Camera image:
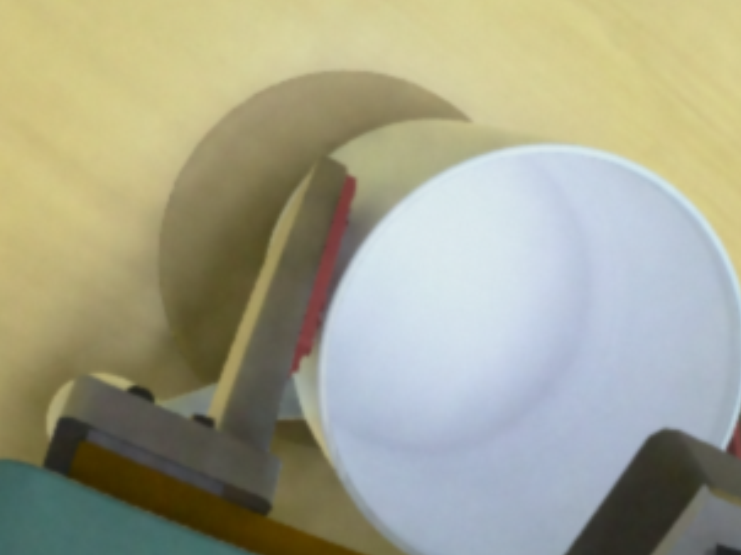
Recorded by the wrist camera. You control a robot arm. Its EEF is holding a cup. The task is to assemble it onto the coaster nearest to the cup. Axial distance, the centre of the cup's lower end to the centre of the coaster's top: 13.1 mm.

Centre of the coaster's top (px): [350, 260]
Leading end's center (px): [431, 289]
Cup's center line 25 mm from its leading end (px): [454, 306]
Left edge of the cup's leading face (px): [262, 293]
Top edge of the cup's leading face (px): [434, 119]
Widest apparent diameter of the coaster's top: 381 px
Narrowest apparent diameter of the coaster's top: 369 px
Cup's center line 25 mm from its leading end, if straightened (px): [459, 295]
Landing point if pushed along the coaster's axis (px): [419, 286]
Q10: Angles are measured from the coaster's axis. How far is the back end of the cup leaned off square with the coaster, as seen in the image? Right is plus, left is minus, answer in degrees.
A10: -3°
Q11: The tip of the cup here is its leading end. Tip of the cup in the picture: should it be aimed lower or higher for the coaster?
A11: lower
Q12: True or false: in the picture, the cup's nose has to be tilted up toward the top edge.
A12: False
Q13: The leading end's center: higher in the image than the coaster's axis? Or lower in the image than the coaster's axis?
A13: Lower
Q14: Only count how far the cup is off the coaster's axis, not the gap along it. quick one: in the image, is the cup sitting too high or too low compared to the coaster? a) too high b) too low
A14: b
